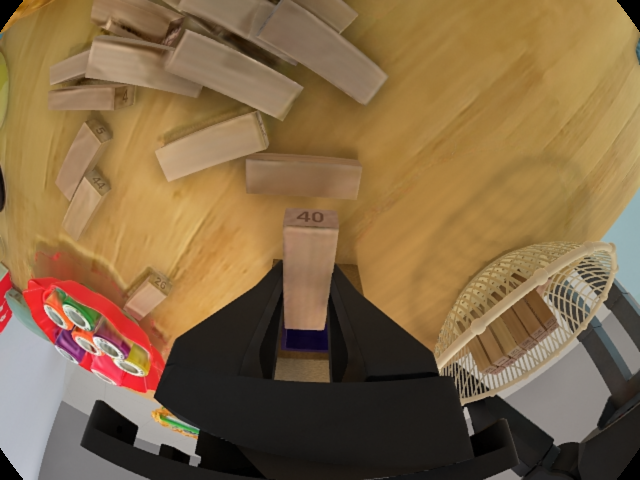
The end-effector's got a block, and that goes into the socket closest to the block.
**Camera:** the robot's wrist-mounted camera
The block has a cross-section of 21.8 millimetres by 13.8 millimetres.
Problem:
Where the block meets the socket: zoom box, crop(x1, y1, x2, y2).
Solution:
crop(210, 210, 390, 390)
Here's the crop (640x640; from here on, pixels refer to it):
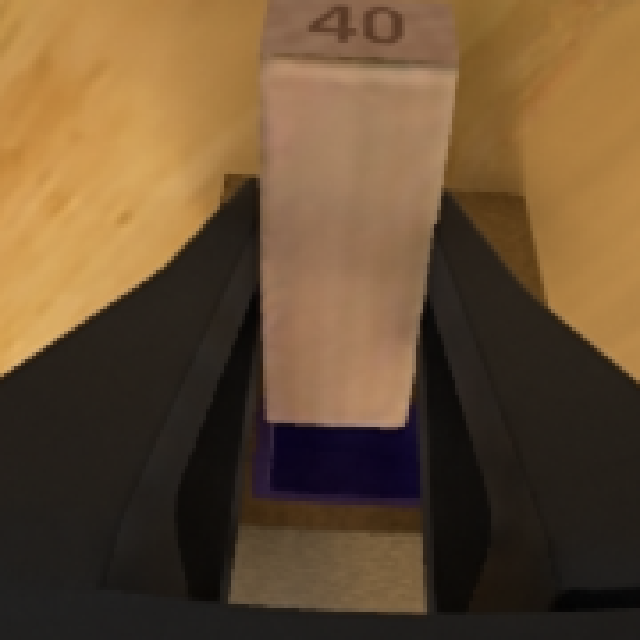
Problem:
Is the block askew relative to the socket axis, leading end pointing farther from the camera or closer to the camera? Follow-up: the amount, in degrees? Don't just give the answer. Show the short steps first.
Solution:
If it were straight, the block would be seen about 39° from end-on
It's seen about 37° from end-on
Its rear end leans 39 - 37 = 2° closer to the camera, so its leading end points farther from the camera
Answer: farther, 2°
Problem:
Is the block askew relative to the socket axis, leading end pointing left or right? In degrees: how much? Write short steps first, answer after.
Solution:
Leading end at (336, 391)
50 mm back along its center line: (352, 139)
If it were straight, that would be at (366, 134)
The difference has a component of 12.9 px left
At about 8.23 px/mm, that's 12.9 / 8.23 = 1.6 mm
Its rear end leans asin(1.6 / 50) = 2° that way, so its leading end points right
Answer: right, 2°
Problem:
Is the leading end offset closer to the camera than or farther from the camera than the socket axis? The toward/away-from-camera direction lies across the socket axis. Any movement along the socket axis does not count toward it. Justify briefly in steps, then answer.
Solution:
Leading end at (336, 391), socket at (352, 449)
Gap along the axis ≈ 6.6 mm
Pushed straight in, it lands at (333, 416)
Its miss has a component of 29.9 px farther from the camera
Scale that way ≈ 4.96 px/mm
Offset = 29.9 / 4.96 = 6.0 mm
Answer: farther
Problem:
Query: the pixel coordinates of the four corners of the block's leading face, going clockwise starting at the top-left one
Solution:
(271, 355), (403, 361), (405, 428), (265, 422)
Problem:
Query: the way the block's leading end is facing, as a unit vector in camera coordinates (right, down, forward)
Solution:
[-0.08, 0.81, 0.58]
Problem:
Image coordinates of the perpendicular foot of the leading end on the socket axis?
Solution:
(355, 424)
